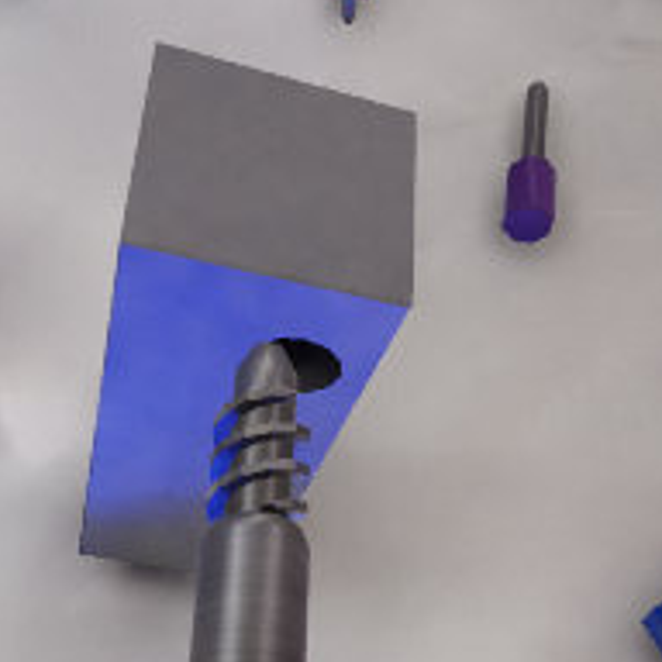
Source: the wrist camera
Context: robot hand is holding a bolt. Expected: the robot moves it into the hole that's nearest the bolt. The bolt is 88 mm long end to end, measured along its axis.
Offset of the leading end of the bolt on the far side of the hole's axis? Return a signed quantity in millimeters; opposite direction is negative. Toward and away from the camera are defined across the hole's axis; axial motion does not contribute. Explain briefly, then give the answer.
Leading end at (268, 349), hole at (293, 366)
Gap along the axis ≈ 14.5 mm
Pushed straight in, it lands at (276, 261)
Its miss has a component of 102.8 px to the near side
Scale that way ≈ 4.14 px/mm
Offset = 102.8 / 4.14 = 24.8 mm
Answer: -24.8

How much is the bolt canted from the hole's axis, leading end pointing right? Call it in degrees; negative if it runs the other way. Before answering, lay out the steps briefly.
Leading end at (268, 349)
30 mm back along its center line: (254, 565)
If it were straight, that would be at (247, 563)
The difference has a component of 6.4 px right
At about 8.64 px/mm, that's 6.4 / 8.64 = 0.7 mm
Its rear end leans asin(0.7 / 30) = 1° that way, so its leading end points left
Answer: -1
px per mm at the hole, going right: 6.3
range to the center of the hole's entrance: 16.0 cm
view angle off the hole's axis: 56 degrees
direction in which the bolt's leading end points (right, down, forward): [0.02, -0.91, 0.42]
